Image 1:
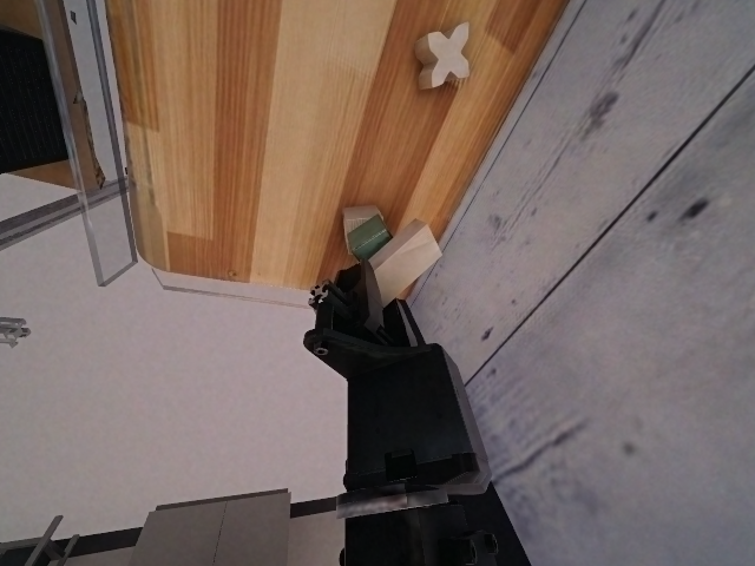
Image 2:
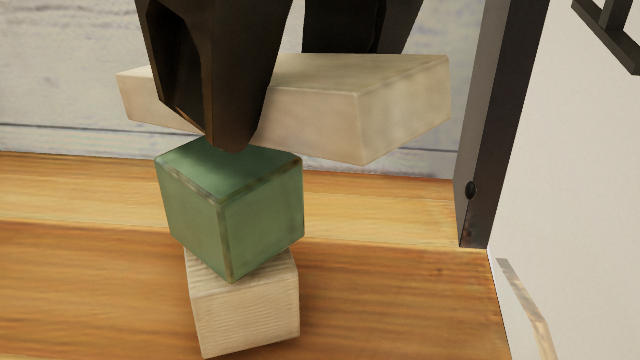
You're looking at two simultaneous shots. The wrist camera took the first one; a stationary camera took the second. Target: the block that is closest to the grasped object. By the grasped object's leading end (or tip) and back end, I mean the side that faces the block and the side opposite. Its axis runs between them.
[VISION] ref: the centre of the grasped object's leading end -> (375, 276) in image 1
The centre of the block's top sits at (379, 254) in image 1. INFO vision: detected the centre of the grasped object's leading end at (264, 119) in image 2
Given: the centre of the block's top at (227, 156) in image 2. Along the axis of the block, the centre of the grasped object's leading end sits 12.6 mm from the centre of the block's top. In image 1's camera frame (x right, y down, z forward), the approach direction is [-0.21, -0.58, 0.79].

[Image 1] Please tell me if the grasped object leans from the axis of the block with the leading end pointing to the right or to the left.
left
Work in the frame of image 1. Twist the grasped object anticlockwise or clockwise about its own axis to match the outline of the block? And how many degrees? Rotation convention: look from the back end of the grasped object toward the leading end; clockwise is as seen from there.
clockwise, 1°
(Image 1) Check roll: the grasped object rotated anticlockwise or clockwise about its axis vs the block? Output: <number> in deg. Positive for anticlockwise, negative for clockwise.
1
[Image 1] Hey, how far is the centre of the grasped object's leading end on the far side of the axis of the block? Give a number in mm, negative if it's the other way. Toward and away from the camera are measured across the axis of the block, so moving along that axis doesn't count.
8
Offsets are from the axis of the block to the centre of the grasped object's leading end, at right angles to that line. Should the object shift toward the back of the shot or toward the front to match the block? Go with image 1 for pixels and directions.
Toward the front
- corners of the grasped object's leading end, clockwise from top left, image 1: (312, 309), (415, 217), (430, 248), (339, 329)
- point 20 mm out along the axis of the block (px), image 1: (385, 269)
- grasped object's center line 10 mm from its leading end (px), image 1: (382, 283)
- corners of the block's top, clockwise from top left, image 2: (149, 156), (235, 118), (306, 156), (218, 205)
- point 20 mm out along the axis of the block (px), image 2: (219, 89)
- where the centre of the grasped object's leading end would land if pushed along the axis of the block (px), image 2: (267, 161)
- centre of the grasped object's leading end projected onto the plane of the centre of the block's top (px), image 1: (372, 266)
